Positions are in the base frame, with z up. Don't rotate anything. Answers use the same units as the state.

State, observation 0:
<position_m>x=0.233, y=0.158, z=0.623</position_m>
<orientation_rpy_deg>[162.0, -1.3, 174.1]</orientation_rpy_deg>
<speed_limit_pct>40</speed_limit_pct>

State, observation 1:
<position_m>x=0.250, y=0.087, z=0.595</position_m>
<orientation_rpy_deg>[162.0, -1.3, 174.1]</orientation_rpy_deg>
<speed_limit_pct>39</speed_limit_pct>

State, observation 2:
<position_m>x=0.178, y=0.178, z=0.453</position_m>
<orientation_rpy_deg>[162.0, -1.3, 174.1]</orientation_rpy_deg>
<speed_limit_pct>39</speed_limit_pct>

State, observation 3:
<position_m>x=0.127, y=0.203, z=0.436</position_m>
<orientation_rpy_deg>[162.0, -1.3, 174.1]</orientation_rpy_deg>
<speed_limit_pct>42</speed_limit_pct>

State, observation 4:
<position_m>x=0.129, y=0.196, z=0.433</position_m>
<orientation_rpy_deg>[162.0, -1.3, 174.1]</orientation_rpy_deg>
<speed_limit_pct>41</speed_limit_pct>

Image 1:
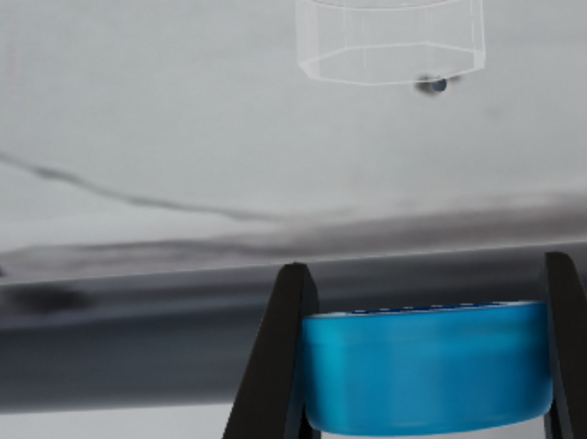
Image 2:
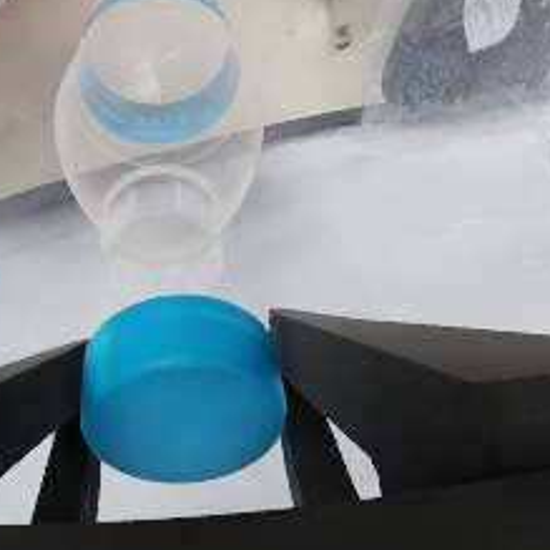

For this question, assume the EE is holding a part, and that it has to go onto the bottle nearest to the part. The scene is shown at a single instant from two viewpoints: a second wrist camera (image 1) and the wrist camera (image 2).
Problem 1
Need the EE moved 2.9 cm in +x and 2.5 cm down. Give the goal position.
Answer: x=0.158, y=0.196, z=0.408
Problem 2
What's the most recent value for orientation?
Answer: [162.0, -1.3, 174.1]
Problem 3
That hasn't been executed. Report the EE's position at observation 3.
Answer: x=0.127, y=0.203, z=0.436
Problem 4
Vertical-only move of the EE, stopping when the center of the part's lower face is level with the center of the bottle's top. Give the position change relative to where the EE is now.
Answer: x=0.000, y=0.000, z=-0.034
